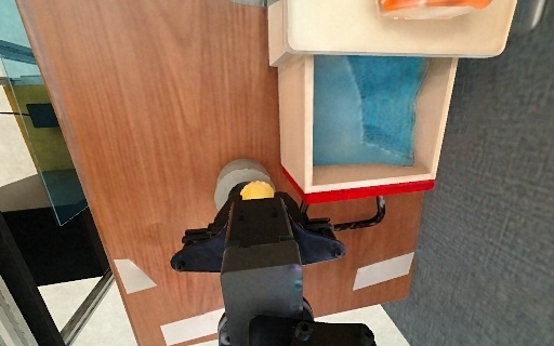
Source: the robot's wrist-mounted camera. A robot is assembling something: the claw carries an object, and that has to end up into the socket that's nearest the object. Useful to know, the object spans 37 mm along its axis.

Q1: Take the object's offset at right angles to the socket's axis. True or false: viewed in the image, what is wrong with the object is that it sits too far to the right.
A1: True
